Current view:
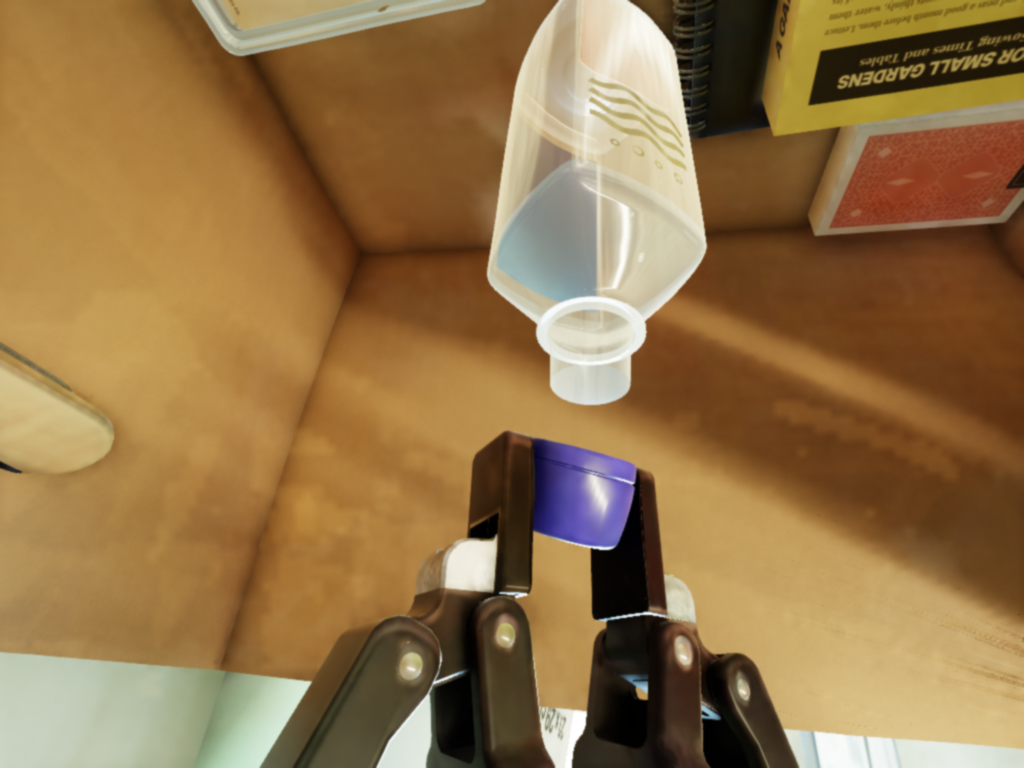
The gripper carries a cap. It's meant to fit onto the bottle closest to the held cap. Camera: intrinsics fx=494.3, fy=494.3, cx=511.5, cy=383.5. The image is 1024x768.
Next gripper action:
Tilt the cap's rear end 13 degrees to the right and 20 degrees toward the viewer, pivoting on its leading end. Move the cap 2.2 mm to the right. Then guide it straight on.
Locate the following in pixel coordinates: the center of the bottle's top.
(589, 385)
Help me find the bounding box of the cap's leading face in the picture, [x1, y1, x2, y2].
[526, 436, 637, 466]
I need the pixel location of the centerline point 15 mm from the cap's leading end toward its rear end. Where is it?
(567, 507)
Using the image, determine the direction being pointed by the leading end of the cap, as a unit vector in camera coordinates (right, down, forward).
[0.26, -0.95, 0.15]
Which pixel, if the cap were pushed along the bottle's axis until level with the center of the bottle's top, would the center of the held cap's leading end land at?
(581, 385)
